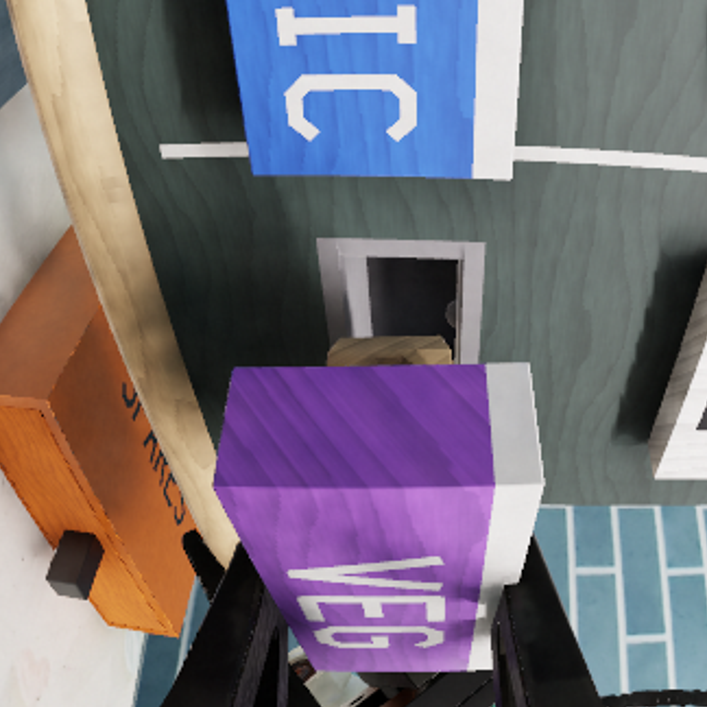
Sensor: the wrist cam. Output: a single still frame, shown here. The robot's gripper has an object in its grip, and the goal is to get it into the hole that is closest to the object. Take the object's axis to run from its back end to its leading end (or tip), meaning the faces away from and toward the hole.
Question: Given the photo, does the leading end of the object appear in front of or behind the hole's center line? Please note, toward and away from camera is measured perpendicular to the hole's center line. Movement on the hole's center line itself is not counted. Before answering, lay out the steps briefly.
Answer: Leading end at (395, 407), hole at (404, 347)
Gap along the axis ≈ 16.2 mm
Pushed straight in, it lands at (403, 340)
Its miss has a component of 7.0 px toward the viewer
Scale that way ≈ 3.81 px/mm
Offset = 7.0 / 3.81 = 1.8 mm
Answer: in front
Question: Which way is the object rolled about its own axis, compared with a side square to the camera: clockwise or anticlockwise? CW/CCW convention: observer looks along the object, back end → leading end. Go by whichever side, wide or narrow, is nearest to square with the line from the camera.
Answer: anticlockwise
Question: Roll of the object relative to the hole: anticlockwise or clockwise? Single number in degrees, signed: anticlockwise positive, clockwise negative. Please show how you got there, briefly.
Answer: Across its leading end, its midline runs from (348, 407) to (443, 406)
Matched to the hole, that would run from (348, 407) to (443, 406)
So it's rolled about 0°
Answer: 0
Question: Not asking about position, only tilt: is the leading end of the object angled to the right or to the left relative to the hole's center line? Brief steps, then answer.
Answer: Leading end at (395, 407)
30 mm back along its center line: (394, 572)
If it were straight, that would be at (377, 564)
The difference has a component of 17.3 px to the right
At about 6.87 px/mm, that's 17.3 / 6.87 = 2.5 mm
Its back end leans asin(2.5 / 30) = 5° that way, so its leading end points to the left
Answer: left
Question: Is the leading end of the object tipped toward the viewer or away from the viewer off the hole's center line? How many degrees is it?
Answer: toward, 5 degrees
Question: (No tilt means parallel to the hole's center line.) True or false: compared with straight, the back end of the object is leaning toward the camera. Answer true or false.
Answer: false
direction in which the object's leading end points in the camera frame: [-0.01, -0.75, 0.66]
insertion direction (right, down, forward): [0.06, -0.68, 0.73]
